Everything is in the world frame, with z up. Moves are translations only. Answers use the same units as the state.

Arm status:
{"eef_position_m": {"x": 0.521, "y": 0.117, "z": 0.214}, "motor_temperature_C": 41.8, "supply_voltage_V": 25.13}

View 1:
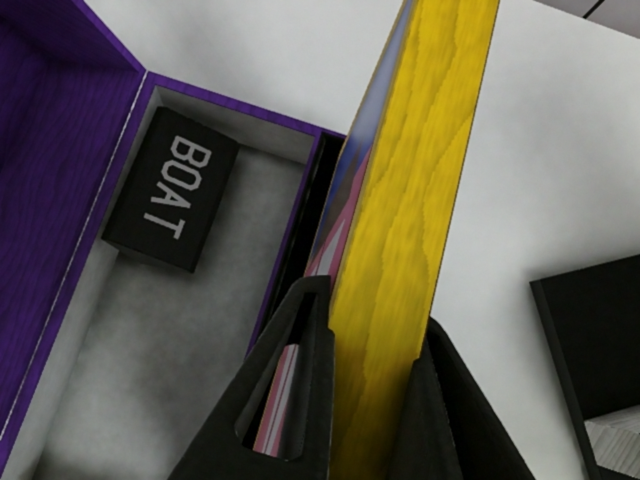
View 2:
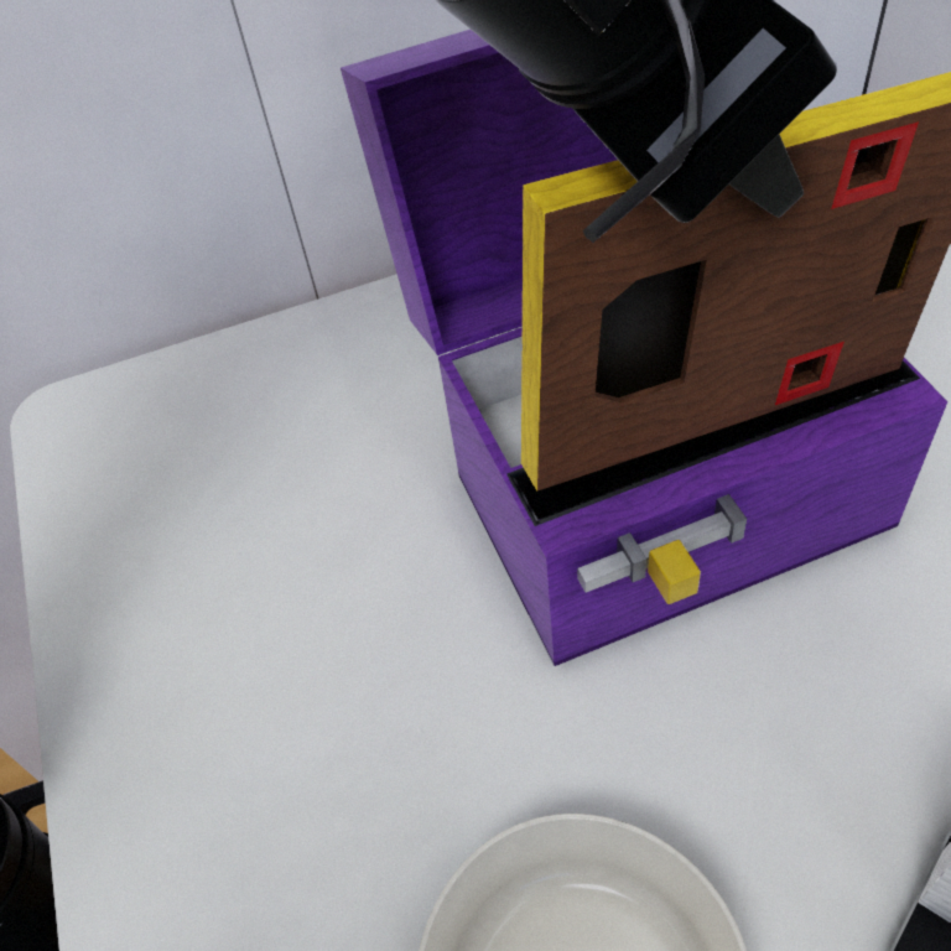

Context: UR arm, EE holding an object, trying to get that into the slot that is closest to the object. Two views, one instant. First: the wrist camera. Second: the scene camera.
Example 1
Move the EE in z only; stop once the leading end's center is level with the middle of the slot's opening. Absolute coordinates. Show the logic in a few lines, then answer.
Now at {"x": 0.521, "y": 0.117, "z": 0.214}
Move by {"x": 0.000, "y": 0.000, "z": -0.012}
x: 0.521 + 0.000 = 0.521
y: 0.117 + 0.000 = 0.117
z: 0.214 - 0.012 = 0.202
Final answer: {"x": 0.521, "y": 0.117, "z": 0.202}
